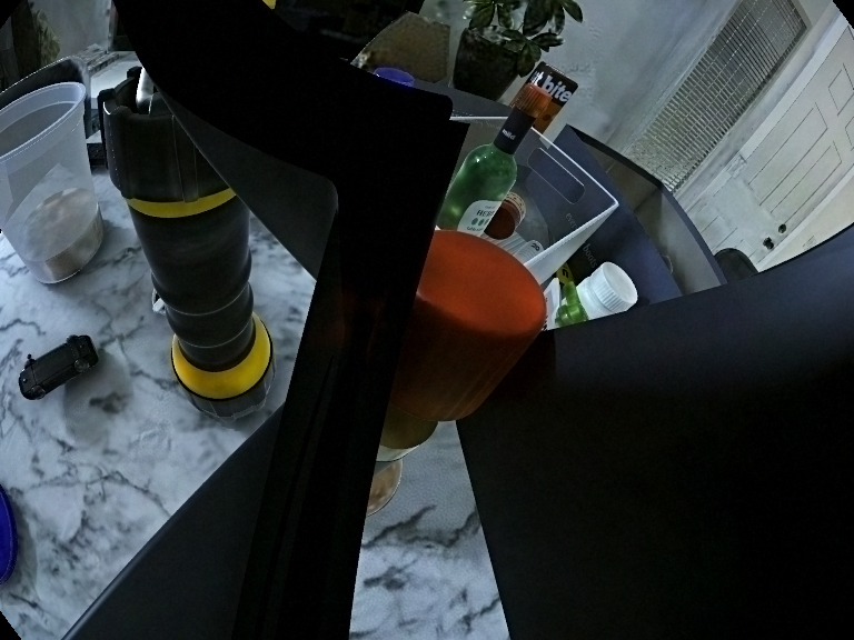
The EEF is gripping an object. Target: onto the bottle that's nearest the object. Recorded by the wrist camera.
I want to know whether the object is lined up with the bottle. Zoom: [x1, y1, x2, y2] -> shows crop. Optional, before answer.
[260, 180, 580, 500]
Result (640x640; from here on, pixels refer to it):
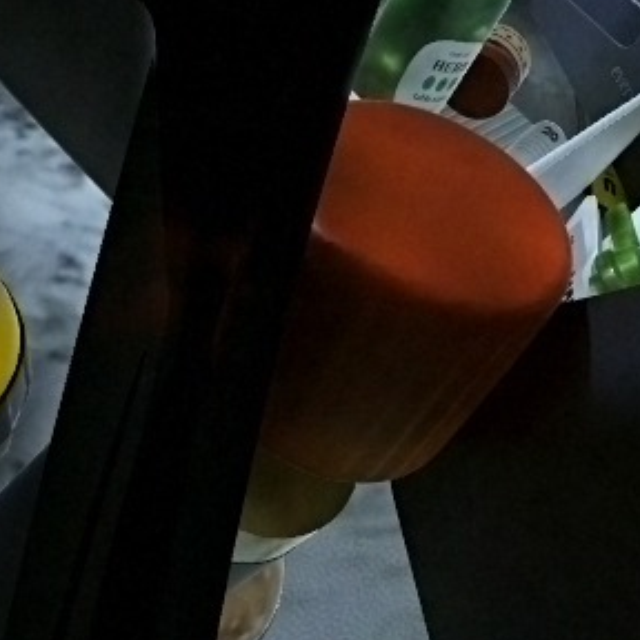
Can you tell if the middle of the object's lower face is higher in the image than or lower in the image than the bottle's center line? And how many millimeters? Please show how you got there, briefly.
Leading end at (338, 368), bottle at (274, 450)
Gap along the axis ≈ 18.7 mm
Pushed straight on, it lands at (279, 438)
Its miss has a component of 12.1 px up in the image
Scale that way ≈ 8.23 px/mm
Offset = 12.1 / 8.23 = 1.5 mm
Answer: higher, 1.5 mm
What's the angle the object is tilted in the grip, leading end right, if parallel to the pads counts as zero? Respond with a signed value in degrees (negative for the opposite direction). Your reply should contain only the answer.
-1
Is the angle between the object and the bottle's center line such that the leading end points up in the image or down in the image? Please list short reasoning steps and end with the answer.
Leading end at (338, 368)
20 mm back along its center line: (430, 207)
If it were straight, that would be at (441, 244)
The difference has a component of 38.8 px up in the image
At about 11.06 px/mm, that's 38.8 / 11.06 = 3.5 mm
Its top leans asin(3.5 / 20) = 10° that way, so its leading end points down in the image
Answer: down
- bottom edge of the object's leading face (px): (347, 484)
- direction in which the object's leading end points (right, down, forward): [-0.33, 0.67, 0.67]
